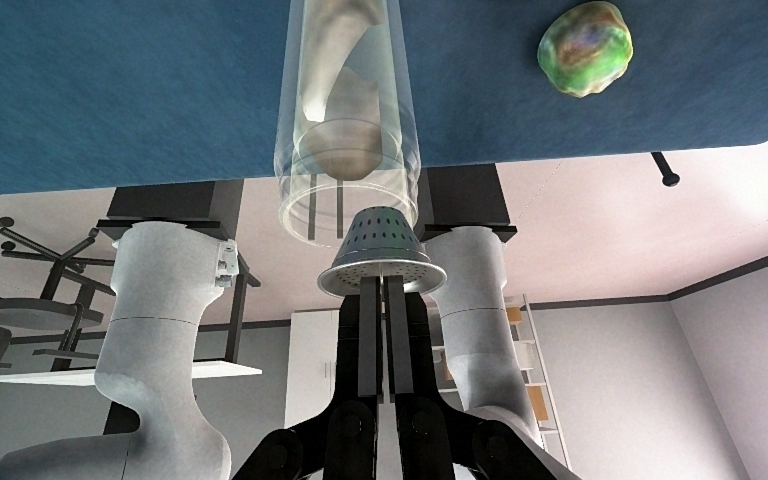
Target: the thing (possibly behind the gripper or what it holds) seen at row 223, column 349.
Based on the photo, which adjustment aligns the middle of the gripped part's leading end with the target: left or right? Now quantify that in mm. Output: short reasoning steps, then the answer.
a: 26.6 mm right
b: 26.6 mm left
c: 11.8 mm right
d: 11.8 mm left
Leading end at [379, 219], target at [349, 223]
Gap along the axis ≈ 0.4 mm
Pushed straight in, it lands at [379, 218]
Its miss has a component of 29.4 px right
Scale that way ≈ 2.5 px/mm
Offset = 29.4 / 2.5 = 11.8 mm
Answer: d
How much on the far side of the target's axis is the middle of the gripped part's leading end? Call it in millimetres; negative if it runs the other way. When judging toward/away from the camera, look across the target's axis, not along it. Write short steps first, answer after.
Leading end at [379, 219], target at [349, 223]
Gap along the axis ≈ 0.4 mm
Pushed straight in, it lands at [379, 218]
Its miss has a component of 3.7 px closer to the camera
Scale that way ≈ 1.23 px/mm
Offset = 3.7 / 1.23 = 3.0 mm
Answer: -3.0
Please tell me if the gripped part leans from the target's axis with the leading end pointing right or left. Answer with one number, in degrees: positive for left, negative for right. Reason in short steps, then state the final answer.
Leading end at [379, 219]
30 mm back along its center line: [382, 292]
If it were straight, that would be at [383, 292]
The difference has a component of 1.3 px left
At about 2.8 px/mm, that's 1.3 / 2.8 = 0.5 mm
Its rear end leans asin(0.5 / 30) = 1° that way, so its leading end points right
Answer: -1
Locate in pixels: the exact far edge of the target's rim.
[353, 248]
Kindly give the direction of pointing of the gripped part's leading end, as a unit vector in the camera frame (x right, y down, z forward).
[-0.05, -0.90, 0.44]
